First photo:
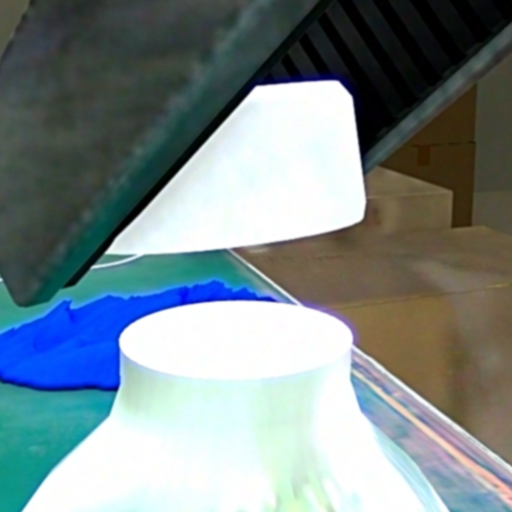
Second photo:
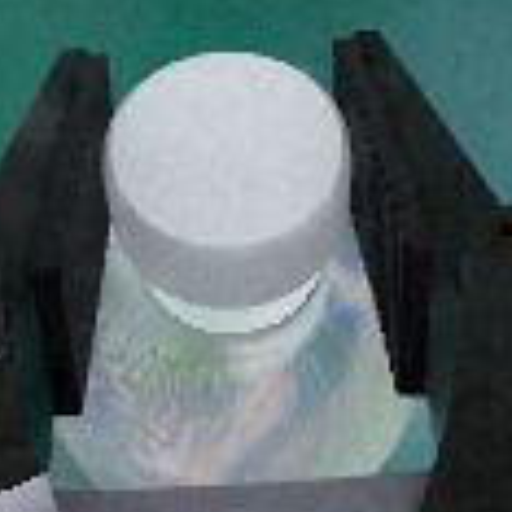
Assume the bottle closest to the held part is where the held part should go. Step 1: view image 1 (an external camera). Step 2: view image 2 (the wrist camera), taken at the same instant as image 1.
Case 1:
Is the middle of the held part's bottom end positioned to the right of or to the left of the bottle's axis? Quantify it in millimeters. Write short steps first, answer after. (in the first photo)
Leading end at [226, 230], bottle at [236, 335]
Gap along the axis ≈ 13.7 mm
Pushed straight on, it lands at [227, 332]
Its miss has a component of 8.7 px to the left
Scale that way ≈ 7.66 px/mm
Offset = 8.7 / 7.66 = 1.1 mm
Final answer: left, 1.1 mm

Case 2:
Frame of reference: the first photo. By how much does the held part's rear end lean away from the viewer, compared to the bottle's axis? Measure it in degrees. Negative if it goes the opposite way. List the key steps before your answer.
Leading end at [226, 230]
10 mm back along its center line: [217, 152]
If it were straight, that would be at [224, 152]
The difference has a component of 1.3 px away from the viewer
At about 1.14 px/mm, that's 1.3 / 1.14 = 1.1 mm
Its rear end leans asin(1.1 / 10) = 6° that way, so its leading end points toward the viewer
Final answer: +6

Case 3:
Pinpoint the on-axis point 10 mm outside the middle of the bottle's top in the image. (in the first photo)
[235, 261]

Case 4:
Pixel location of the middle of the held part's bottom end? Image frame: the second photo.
[229, 204]

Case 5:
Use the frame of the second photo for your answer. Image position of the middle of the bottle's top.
[232, 244]

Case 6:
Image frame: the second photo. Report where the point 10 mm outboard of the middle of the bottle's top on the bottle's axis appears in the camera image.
[230, 223]

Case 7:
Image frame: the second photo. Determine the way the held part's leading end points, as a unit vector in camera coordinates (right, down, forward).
[0.07, 0.63, 0.77]

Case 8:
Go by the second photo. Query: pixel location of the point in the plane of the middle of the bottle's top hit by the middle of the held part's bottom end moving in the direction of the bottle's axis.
[232, 234]
